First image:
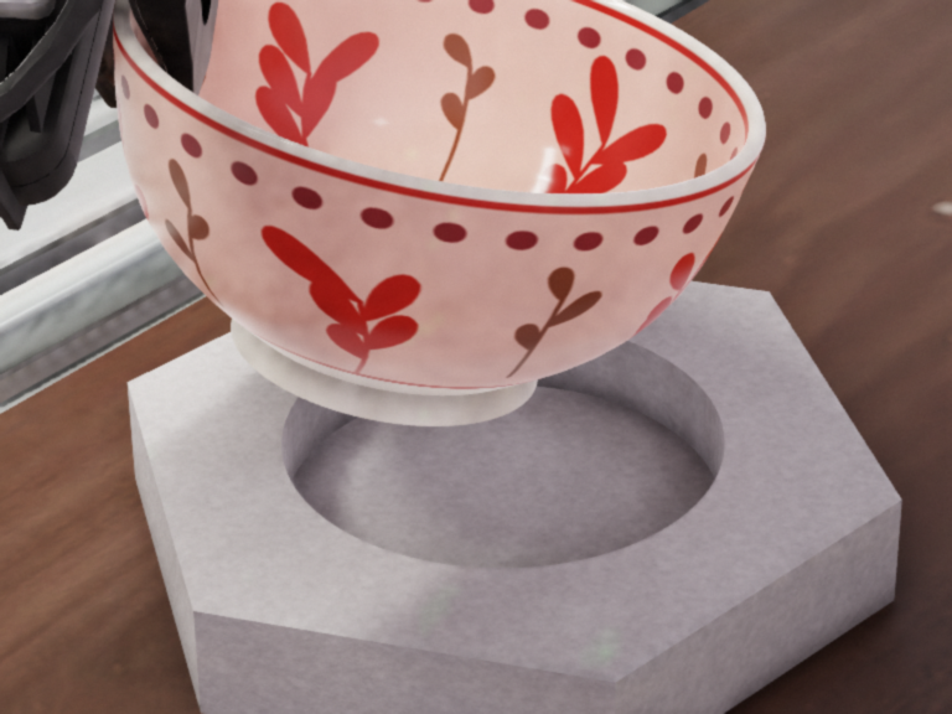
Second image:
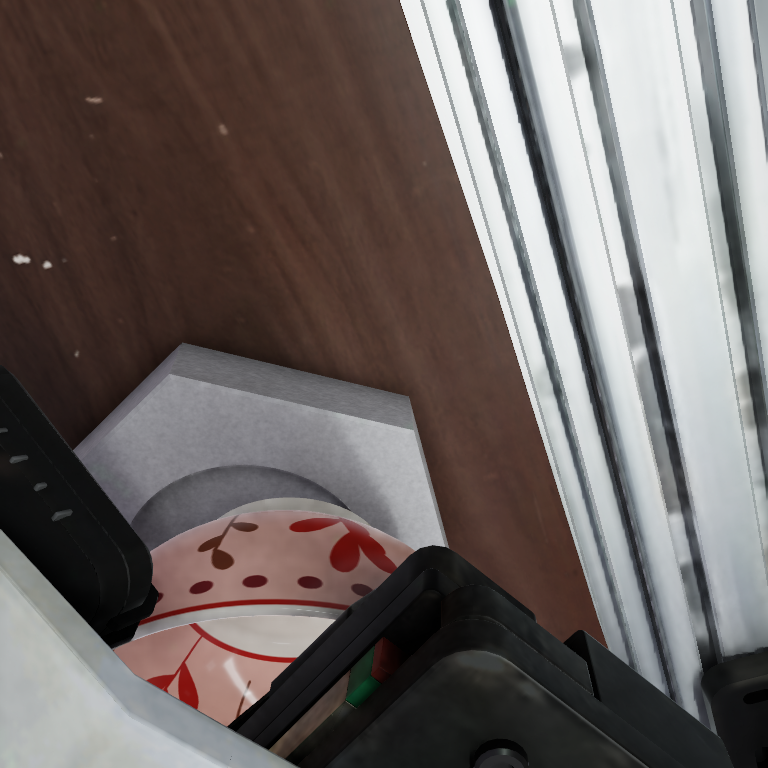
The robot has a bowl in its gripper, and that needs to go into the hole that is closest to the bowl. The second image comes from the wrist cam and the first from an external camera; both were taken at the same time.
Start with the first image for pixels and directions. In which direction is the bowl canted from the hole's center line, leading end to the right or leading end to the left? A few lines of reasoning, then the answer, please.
Leading end at (385, 349)
50 mm back along its center line: (436, 91)
If it were straight, that would be at (377, 99)
The difference has a component of 58.9 px to the right
At about 5.88 px/mm, that's 58.9 / 5.88 = 10.0 mm
Its rear end leans asin(10.0 / 50) = 12° that way, so its leading end points to the left
=> left
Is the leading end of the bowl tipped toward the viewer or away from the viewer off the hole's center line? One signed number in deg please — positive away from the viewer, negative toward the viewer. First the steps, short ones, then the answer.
If it were straight, the bowl would be seen about 58° from end-on
It's seen about 64° from end-on
Its rear end leans 64 - 58 = 6° away from the viewer, so its leading end points toward the viewer
=> -6
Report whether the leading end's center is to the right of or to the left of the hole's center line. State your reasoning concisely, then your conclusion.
Leading end at (385, 349), hole at (502, 436)
Gap along the axis ≈ 15.0 mm
Pushed straight in, it lands at (387, 419)
Its miss has a component of 115.5 px to the left
Scale that way ≈ 5.57 px/mm
Offset = 115.5 / 5.57 = 20.7 mm
=> left
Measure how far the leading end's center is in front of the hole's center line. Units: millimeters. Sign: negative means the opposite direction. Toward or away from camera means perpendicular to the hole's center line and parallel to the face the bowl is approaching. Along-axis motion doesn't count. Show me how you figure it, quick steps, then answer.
The first image: leading end at (385, 349), hole at (502, 436)
The second image: leading end at (292, 561), hole at (248, 570)
Let g be the gap along the axis, d the offset away from the first image's camera, and s the offset to the right in the first image
s ≈ -20.7 mm
In the first image it looks 15.6 mm out along the axis: 0.83 g + 0.56 d + 0.01 s = 15.6
In the second image it looks 12.3 mm across the axis (right is positive): 0.95 d - 0.31 s = 12.3
Solving: g = 14.9 mm, d = 6.2 mm
=> -6.2
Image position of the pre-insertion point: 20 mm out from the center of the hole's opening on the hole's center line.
(502, 342)
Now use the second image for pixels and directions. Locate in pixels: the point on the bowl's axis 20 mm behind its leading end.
(289, 619)
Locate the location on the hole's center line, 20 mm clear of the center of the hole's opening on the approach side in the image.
(241, 614)
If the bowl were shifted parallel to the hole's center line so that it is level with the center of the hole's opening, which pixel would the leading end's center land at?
(295, 530)
